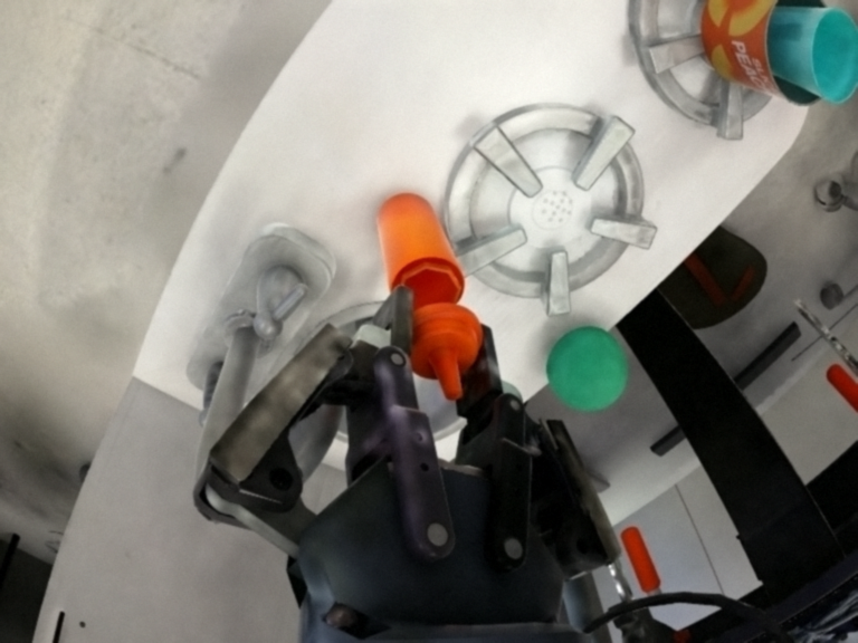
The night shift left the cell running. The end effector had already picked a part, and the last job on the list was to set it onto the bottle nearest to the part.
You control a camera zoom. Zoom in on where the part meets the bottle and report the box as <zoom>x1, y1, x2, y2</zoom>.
<zoom>330, 240, 510, 420</zoom>
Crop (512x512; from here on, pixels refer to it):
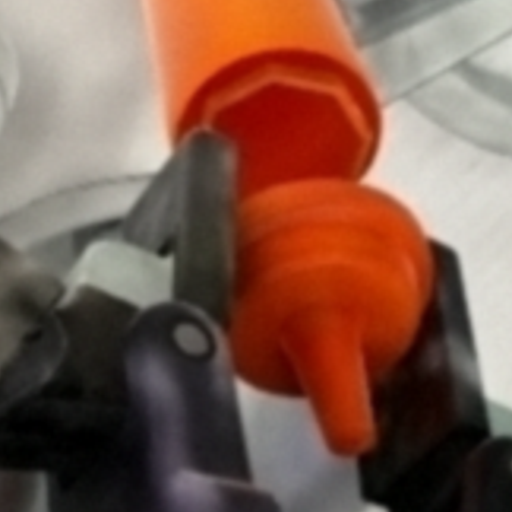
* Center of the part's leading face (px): [307, 272]
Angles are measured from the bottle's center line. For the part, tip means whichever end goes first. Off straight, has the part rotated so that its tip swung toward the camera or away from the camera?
Toward the camera
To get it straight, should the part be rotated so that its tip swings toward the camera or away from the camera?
Away from the camera
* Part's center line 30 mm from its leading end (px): [336, 436]
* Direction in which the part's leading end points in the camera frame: [-0.11, -0.66, 0.74]
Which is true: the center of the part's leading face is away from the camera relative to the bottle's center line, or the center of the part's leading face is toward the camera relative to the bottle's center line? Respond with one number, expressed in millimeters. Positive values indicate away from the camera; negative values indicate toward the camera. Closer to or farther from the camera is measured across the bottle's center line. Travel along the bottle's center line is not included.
+0.5
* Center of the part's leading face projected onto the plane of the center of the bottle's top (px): [286, 155]
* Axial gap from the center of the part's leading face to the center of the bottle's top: 29.9 mm
